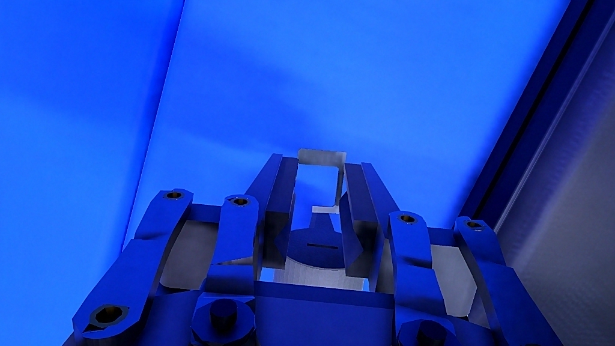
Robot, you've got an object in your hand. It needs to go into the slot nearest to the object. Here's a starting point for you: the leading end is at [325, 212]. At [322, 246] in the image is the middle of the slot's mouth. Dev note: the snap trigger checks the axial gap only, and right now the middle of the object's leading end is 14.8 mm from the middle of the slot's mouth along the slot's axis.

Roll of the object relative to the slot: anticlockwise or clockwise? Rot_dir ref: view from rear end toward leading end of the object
anticlockwise
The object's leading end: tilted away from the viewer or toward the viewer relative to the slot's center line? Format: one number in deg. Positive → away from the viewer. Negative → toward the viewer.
-4
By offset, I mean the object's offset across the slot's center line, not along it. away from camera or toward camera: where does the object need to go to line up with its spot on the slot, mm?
toward camera, 5 mm
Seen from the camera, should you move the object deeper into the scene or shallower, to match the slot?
Shallower
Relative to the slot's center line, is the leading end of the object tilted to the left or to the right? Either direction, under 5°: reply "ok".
ok
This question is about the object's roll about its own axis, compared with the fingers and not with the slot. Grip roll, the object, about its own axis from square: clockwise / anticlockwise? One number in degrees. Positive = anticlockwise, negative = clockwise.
10
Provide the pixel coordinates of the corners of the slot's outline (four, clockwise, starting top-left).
[307, 243], [337, 246], [338, 249], [307, 245]
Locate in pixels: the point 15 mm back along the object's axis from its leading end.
[328, 181]
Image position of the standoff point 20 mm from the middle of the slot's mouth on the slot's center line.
[328, 205]
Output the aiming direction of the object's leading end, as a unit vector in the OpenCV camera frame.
[-0.10, 0.98, 0.17]
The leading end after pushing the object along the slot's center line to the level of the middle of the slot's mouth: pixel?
[321, 241]
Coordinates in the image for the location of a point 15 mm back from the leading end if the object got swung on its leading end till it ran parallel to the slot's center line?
[329, 181]
